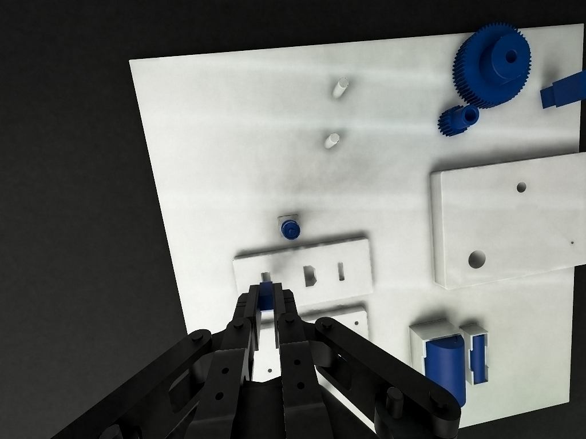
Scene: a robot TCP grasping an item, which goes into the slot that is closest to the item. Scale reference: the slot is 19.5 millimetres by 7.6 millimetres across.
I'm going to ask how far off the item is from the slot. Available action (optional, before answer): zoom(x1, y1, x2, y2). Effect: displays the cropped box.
zoom(230, 240, 330, 340)
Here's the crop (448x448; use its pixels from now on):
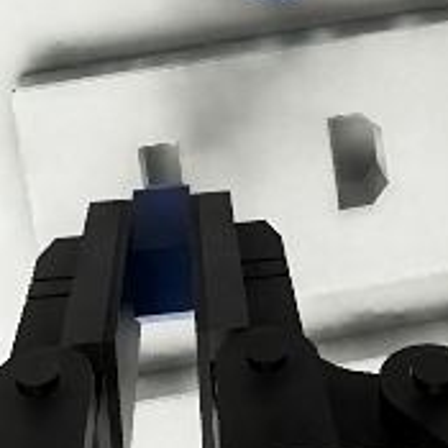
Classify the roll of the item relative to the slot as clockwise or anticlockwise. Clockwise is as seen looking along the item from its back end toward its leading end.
clockwise
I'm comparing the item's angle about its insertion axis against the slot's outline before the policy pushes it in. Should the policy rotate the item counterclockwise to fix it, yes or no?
Yes.
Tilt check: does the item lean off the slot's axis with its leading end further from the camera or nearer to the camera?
further
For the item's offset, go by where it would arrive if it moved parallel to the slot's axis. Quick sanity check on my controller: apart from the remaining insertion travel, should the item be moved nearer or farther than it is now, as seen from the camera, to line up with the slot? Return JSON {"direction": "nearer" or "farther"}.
{"direction": "nearer"}
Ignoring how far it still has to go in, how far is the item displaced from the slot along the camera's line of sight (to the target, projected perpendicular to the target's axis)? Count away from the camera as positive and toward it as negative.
+1.8 mm
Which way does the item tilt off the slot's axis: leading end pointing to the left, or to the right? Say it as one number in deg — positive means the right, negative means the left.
1
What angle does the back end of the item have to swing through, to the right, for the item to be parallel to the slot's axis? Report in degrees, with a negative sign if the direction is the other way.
1
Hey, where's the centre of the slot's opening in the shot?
(165, 193)
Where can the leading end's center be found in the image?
(167, 237)
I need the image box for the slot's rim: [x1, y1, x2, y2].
[136, 141, 192, 246]
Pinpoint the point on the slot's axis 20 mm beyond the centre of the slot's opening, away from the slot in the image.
(162, 243)
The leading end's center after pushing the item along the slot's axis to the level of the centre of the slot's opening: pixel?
(168, 203)
